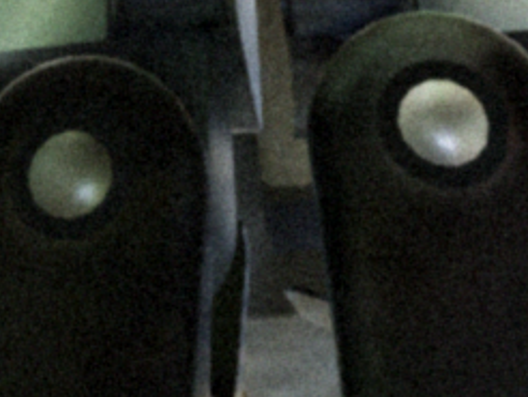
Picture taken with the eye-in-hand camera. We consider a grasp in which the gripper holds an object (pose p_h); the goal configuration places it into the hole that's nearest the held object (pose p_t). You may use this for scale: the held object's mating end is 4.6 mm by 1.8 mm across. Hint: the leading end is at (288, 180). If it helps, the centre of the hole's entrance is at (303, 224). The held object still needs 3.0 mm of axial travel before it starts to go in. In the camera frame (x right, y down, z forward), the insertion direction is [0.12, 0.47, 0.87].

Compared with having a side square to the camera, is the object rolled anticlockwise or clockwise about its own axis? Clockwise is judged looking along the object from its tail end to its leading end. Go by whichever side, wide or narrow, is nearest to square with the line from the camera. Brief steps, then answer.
Across its leading end, its midline runs from (263, 180) to (312, 180)
Square to the camera, that would run from (263, 182) to (312, 177)
So it's rolled about 6° clockwise
=> Clockwise

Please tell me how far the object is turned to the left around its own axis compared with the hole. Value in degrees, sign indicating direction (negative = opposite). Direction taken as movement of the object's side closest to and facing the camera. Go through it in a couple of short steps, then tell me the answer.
Across its leading end, its midline runs from (263, 180) to (312, 180)
Matched to the hole, that would run from (263, 182) to (312, 178)
So it's rolled about 5° to the left
=> 5

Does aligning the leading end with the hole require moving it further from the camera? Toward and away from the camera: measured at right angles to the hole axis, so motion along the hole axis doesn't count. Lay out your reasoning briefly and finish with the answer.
Leading end at (288, 180), hole at (303, 224)
Gap along the axis ≈ 3.0 mm
Pushed straight in, it lands at (290, 192)
Its miss has a component of 34.2 px further from the camera
Scale that way ≈ 9.83 px/mm
Offset = 34.2 / 9.83 = 3.5 mm
=> No

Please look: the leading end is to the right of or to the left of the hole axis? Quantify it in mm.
0.6 mm left

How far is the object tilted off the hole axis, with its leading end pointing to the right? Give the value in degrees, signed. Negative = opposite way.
-2

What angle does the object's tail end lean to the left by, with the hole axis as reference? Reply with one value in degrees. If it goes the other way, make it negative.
-2

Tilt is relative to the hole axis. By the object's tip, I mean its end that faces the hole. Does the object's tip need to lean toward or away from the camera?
It needs to lean away from the camera.

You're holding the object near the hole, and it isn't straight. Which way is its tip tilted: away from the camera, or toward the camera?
toward
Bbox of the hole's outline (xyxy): [260, 196, 347, 254]
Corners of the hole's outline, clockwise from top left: (260, 203), (342, 196), (347, 246), (263, 254)
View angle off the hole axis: 21 deg
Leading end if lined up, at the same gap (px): (300, 213)
